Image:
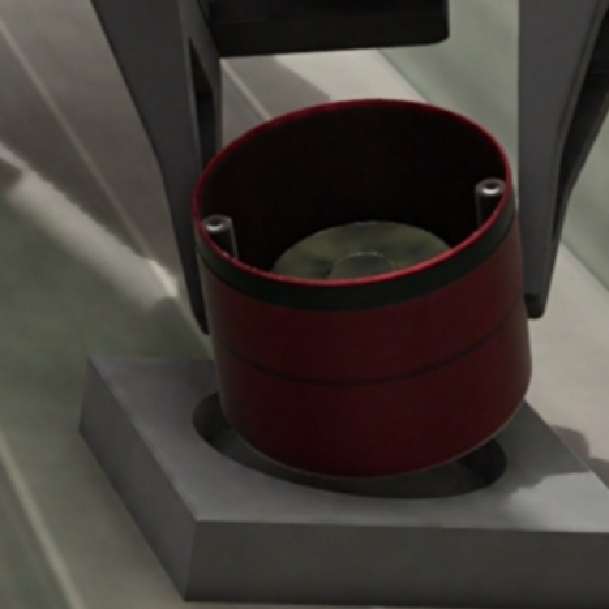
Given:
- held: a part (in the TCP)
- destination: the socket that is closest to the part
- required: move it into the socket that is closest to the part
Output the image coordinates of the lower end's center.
x=375, y=382
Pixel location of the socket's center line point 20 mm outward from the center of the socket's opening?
x=363, y=350
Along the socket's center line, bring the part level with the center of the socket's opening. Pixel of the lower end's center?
x=366, y=443
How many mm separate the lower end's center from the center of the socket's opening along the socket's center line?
13.8 mm
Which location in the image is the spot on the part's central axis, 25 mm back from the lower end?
x=363, y=288
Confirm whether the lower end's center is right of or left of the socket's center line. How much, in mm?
3.7 mm right
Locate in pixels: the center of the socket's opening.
x=349, y=438
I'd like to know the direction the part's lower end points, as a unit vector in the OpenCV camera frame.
[0.16, 0.79, 0.59]
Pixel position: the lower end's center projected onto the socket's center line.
x=359, y=377
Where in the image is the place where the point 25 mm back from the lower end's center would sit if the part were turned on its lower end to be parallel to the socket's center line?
x=393, y=271
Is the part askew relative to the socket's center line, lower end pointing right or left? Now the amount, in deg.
13° right
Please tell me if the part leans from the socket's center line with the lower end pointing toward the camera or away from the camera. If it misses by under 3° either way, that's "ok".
Away
